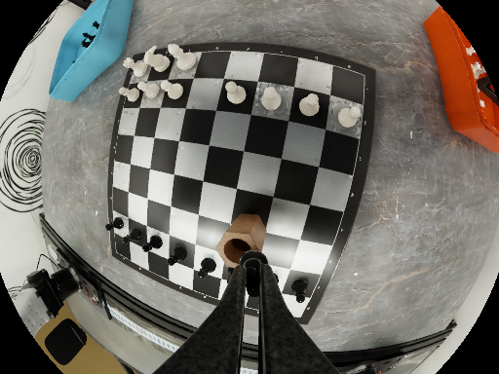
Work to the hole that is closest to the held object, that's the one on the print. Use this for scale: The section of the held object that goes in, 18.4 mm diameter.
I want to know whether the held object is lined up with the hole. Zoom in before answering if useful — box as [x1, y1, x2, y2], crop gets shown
[220, 200, 320, 300]
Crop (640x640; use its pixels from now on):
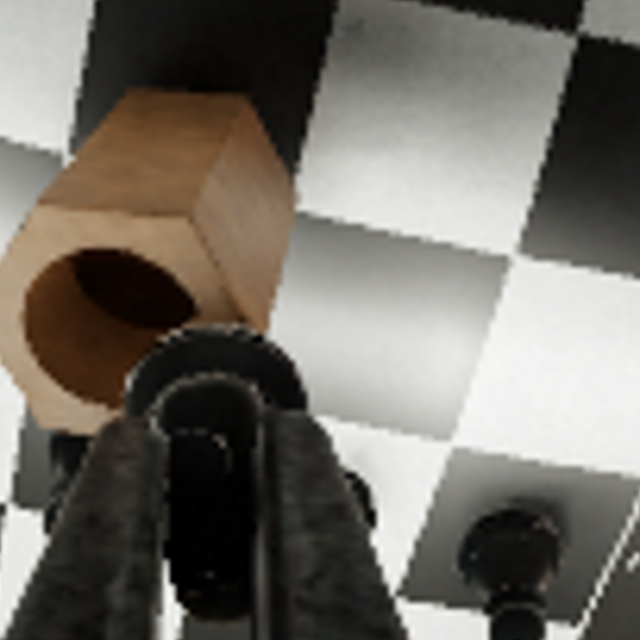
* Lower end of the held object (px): (216, 393)
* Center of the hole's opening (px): (111, 330)
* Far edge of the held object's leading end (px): (187, 458)
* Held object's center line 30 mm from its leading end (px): (209, 579)
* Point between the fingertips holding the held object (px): (213, 470)
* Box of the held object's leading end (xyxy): [128, 318, 303, 462]
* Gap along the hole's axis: 2 mm
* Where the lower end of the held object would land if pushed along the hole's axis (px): (218, 385)
